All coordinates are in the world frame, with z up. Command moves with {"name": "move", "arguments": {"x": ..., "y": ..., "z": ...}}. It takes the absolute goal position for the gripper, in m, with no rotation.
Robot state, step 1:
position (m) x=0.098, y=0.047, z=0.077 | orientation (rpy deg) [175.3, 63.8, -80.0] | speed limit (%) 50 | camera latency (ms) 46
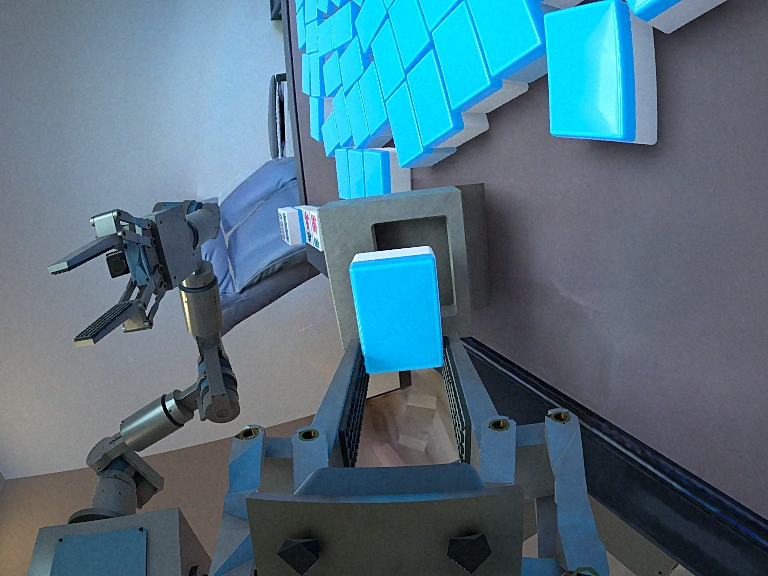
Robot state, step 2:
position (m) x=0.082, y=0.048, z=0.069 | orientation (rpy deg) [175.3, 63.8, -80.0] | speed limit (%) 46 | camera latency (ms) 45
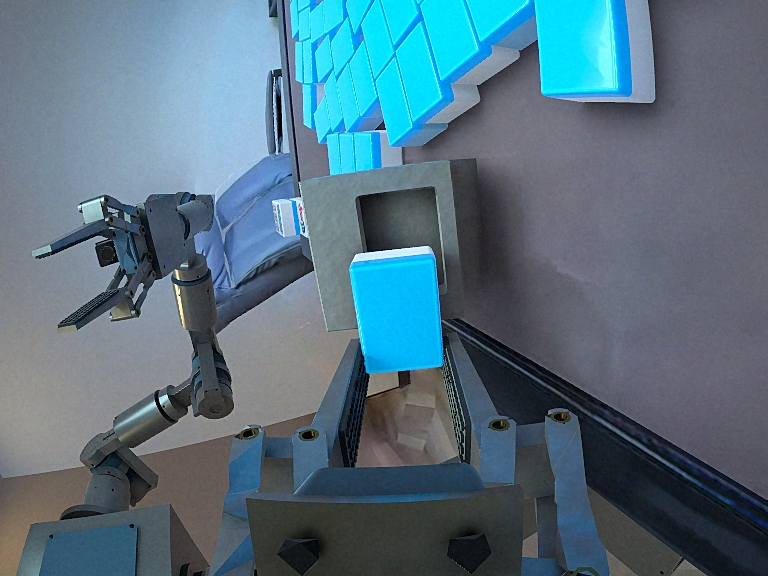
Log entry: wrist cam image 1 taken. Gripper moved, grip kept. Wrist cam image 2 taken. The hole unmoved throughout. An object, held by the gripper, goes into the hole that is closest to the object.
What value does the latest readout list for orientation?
[175.3, 63.8, -80.0]

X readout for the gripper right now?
0.082
